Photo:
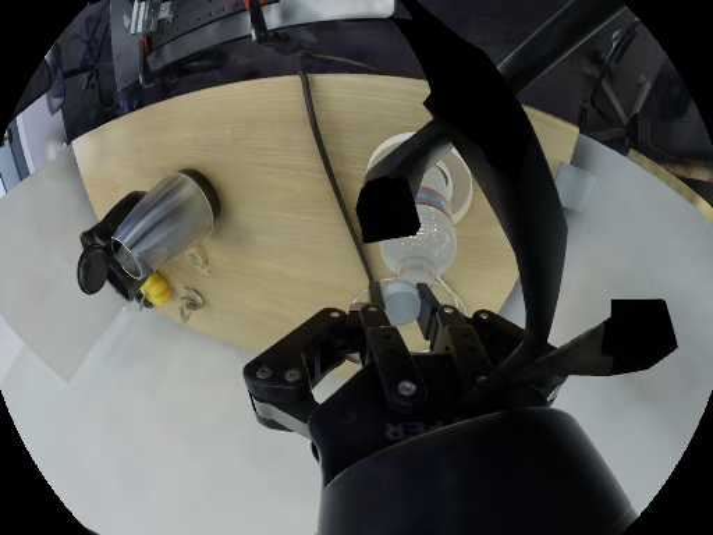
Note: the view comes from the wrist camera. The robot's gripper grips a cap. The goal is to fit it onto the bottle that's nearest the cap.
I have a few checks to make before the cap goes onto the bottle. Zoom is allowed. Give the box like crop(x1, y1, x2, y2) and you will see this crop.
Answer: crop(330, 230, 470, 370)
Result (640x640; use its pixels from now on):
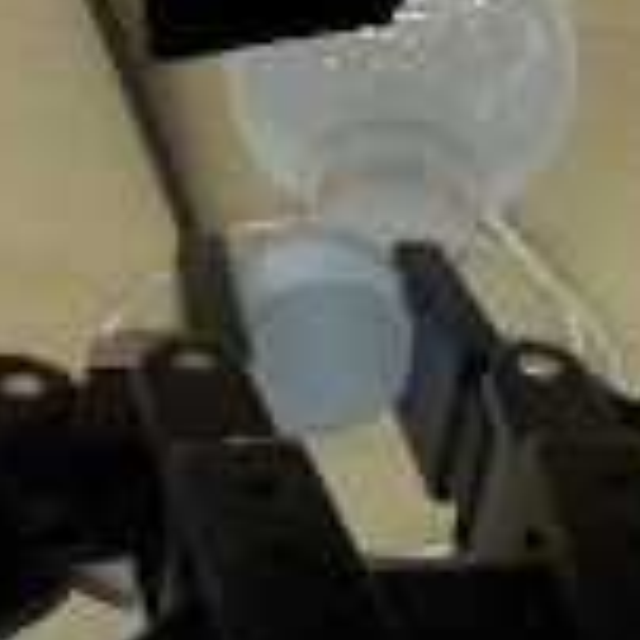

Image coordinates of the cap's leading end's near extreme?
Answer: (309, 226)

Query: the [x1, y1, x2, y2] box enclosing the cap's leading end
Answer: [206, 226, 406, 400]

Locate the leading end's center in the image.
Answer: (307, 317)

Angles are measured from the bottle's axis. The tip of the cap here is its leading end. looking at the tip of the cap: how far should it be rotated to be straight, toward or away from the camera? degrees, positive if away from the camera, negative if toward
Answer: -16°

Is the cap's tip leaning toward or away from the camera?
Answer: It's leaning away from the camera.

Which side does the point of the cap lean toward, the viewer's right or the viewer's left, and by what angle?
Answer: The viewer's left, 14°

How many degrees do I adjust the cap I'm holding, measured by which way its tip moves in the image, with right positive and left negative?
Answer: 14°

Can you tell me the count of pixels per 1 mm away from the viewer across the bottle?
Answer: 4.9

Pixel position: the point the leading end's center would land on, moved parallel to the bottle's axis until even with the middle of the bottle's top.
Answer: (317, 251)

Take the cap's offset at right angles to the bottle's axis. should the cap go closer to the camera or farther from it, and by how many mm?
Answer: closer to the camera, 2 mm

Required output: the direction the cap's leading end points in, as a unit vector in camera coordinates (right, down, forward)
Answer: [-0.01, -0.41, 0.91]

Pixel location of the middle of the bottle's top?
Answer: (388, 248)

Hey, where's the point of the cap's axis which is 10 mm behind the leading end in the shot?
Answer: (318, 355)
